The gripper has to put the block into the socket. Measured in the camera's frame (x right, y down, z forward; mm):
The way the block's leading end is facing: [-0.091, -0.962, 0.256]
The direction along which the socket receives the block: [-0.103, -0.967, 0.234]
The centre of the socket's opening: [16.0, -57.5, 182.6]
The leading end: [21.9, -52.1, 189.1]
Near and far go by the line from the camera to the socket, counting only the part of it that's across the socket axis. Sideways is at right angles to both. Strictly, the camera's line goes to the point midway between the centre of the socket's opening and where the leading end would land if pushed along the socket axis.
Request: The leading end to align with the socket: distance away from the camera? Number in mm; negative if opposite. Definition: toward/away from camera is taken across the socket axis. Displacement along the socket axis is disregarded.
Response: -8
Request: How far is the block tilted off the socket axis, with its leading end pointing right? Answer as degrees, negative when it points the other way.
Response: 0.4
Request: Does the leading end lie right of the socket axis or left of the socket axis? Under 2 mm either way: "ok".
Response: Right
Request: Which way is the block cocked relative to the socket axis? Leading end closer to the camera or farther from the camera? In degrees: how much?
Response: Farther, 1.4°
